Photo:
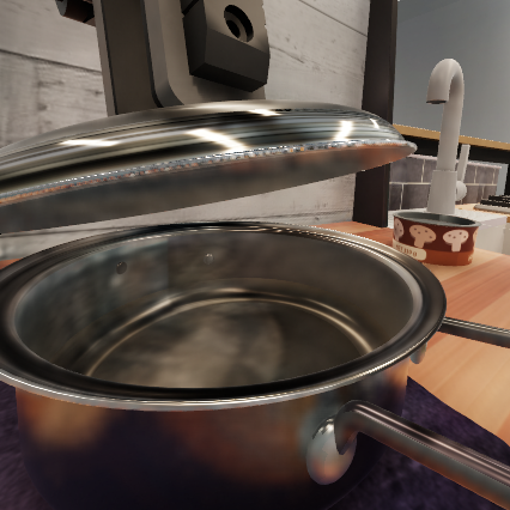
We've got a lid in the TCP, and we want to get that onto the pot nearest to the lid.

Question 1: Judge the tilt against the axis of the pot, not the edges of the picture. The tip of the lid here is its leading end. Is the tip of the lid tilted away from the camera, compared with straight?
No
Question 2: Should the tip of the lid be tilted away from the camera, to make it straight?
Yes
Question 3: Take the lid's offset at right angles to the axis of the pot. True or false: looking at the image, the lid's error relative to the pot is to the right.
False
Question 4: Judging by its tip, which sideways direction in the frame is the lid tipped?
Right
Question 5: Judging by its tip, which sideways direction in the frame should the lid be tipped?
Left
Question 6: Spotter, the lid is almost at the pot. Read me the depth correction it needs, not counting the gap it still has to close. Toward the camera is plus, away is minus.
-3.7 mm
